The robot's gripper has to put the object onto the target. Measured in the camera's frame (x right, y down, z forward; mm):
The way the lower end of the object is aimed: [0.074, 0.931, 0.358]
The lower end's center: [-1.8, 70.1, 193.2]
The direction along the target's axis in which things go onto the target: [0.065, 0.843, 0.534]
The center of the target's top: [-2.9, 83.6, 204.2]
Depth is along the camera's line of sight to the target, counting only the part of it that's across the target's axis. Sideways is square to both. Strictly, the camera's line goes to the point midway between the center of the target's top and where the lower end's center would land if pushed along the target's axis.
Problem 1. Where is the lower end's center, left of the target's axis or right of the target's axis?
Right
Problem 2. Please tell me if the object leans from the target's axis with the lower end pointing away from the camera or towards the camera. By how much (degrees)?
Towards, 11°
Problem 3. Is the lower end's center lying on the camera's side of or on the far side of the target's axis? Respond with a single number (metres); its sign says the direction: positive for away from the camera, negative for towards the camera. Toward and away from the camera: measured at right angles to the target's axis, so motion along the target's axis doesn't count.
-0.002
